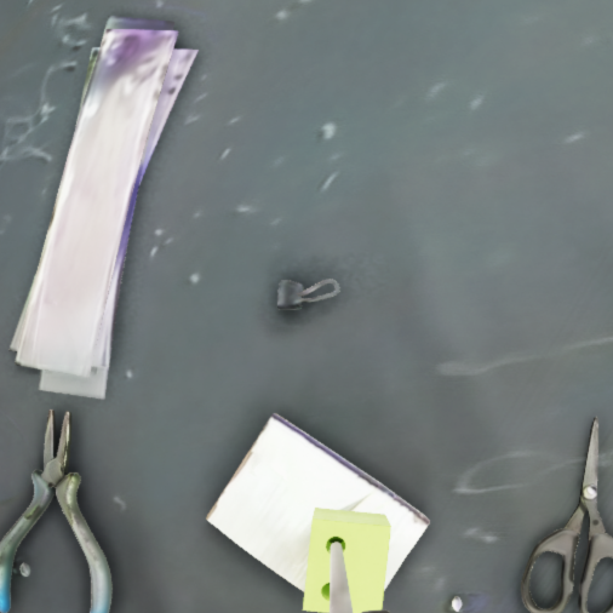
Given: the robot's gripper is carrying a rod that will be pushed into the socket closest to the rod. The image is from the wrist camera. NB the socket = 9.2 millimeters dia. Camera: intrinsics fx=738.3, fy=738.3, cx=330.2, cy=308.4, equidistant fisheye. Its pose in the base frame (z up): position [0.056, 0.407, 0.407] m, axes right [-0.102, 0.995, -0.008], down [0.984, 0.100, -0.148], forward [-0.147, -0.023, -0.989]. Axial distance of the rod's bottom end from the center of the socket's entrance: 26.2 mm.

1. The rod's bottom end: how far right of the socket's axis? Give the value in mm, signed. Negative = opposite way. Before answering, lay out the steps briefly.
Leading end at (336, 547), socket at (335, 546)
Gap along the axis ≈ 26.2 mm
Pushed straight in, it lands at (336, 537)
Its miss has a component of 0.5 px right
Scale that way ≈ 2.16 px/mm
Offset = 0.5 / 2.16 = 0.2 mm
=> 0.2
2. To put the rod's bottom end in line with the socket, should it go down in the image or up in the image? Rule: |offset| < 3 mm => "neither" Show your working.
Leading end at (336, 547), socket at (335, 546)
Gap along the axis ≈ 26.2 mm
Pushed straight in, it lands at (336, 537)
Its miss has a component of 8.2 px up in the image
Scale that way ≈ 2.09 px/mm
Offset = 8.2 / 2.09 = 3.9 mm
=> Down
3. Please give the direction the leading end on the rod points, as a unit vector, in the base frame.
[0.08, 0.00, -1.00]
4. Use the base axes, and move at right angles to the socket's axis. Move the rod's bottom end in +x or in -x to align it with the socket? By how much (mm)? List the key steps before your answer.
Move right ≈ -0.2 mm, along [-0.10, 0.99, 0.00]
Move down in the image ≈ 3.9 mm, along [0.99, 0.10, 0.00]
x: -0.2 × -0.1 + 3.9 × 0.99 = 3.9 mm
=> +x, 3.9 mm
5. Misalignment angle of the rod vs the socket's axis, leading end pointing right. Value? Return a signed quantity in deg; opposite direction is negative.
0
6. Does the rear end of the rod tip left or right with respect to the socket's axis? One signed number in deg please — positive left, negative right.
0
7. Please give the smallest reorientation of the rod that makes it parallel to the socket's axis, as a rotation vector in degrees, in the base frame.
[0, 5, 0]
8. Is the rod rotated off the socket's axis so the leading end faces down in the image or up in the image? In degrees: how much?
Down, 5 deg
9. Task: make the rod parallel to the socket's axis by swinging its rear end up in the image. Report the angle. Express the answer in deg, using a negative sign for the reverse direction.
-5
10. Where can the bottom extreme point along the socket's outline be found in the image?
(335, 555)
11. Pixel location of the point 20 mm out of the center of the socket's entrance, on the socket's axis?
(335, 553)
